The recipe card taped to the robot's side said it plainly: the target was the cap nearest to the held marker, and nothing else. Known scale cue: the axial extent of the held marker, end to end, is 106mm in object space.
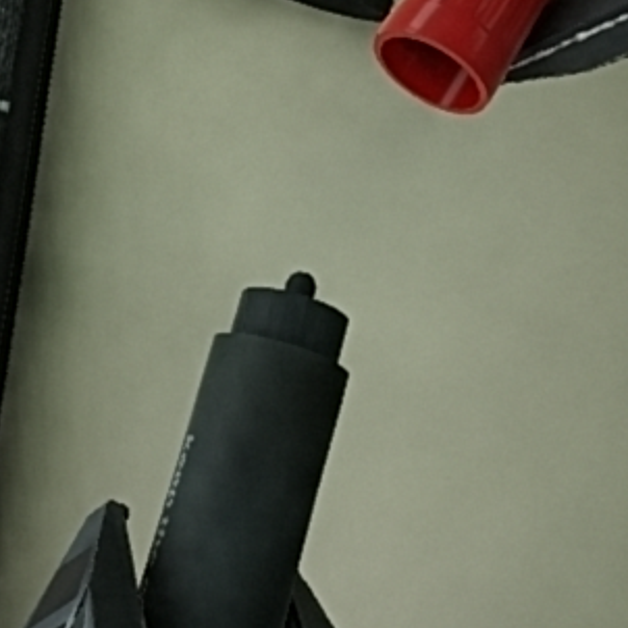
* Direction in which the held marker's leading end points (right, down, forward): [0.28, -0.91, 0.32]
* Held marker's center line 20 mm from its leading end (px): [265, 412]
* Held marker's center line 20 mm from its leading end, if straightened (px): [226, 395]

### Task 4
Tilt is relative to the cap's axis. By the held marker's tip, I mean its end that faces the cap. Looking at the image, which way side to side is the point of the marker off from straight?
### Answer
Left
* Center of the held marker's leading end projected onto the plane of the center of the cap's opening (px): [431, 73]
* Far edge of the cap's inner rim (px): [416, 94]

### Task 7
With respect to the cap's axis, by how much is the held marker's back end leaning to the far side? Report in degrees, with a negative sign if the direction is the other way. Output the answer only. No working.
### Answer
-4.5

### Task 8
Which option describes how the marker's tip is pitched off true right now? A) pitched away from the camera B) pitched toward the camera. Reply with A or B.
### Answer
A
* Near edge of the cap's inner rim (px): [443, 51]
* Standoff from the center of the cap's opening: 35 mm
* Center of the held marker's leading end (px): [305, 271]
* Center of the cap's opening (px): [429, 74]
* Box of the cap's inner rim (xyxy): [380, 36, 480, 109]
